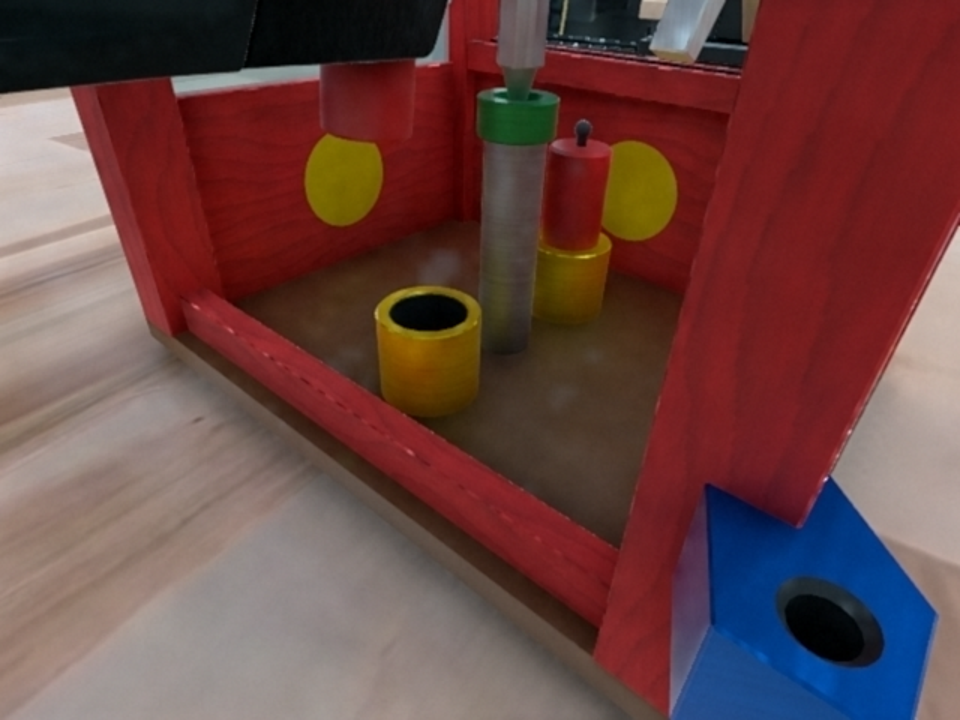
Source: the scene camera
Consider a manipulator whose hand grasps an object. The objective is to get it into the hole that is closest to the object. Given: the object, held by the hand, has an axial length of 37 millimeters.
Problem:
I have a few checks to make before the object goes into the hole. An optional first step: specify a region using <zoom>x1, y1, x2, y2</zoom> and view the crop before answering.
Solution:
<zoom>80, 0, 510, 430</zoom>
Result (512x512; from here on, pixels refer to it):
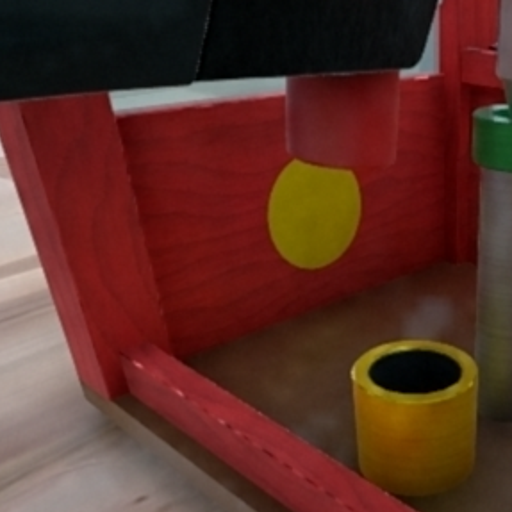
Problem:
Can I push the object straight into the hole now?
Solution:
Not yet. Swing the object's rear end 5° left and 3° closer to the camera, pivoting on its bottom. Move the object 9.1 mm right and 0.8 mm farther from the camera. Then guide it straight in.
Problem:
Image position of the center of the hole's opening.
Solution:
[415, 368]
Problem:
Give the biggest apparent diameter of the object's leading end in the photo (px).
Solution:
109 px
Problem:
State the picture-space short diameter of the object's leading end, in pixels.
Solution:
22 px
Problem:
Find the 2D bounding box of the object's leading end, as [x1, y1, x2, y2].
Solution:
[287, 148, 395, 172]
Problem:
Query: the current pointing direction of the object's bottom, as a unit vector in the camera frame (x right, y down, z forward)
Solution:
[-0.11, 0.85, 0.51]
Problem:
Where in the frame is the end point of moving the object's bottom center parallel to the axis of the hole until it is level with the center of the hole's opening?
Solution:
[357, 373]
